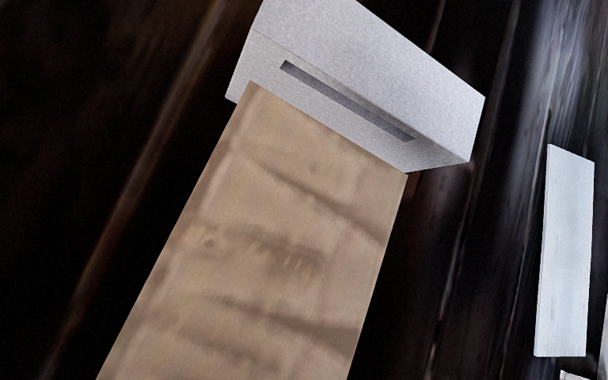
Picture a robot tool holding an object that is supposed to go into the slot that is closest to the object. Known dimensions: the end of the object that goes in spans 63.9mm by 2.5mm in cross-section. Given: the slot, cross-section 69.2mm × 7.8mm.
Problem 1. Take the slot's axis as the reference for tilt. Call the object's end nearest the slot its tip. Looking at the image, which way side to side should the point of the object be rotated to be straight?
Left
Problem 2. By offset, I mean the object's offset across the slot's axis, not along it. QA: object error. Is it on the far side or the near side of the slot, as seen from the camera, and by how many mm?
Near side, 26.0 mm
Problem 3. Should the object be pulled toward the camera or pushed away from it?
pushed
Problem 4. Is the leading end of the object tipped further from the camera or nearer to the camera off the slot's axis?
Further
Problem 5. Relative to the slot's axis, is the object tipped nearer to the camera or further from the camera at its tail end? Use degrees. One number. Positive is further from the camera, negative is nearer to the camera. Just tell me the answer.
-4
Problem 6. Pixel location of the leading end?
(335, 133)
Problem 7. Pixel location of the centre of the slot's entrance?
(351, 105)
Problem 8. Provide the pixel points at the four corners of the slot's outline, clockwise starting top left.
(285, 59), (416, 138), (404, 142), (279, 68)
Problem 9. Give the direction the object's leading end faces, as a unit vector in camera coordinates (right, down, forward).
[0.36, -0.89, 0.26]
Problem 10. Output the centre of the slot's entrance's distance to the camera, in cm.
13.7 cm
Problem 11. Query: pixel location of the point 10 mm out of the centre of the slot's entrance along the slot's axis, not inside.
(344, 125)
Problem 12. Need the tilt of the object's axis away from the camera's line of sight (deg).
62
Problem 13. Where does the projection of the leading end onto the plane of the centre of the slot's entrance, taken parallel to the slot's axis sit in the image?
(358, 67)
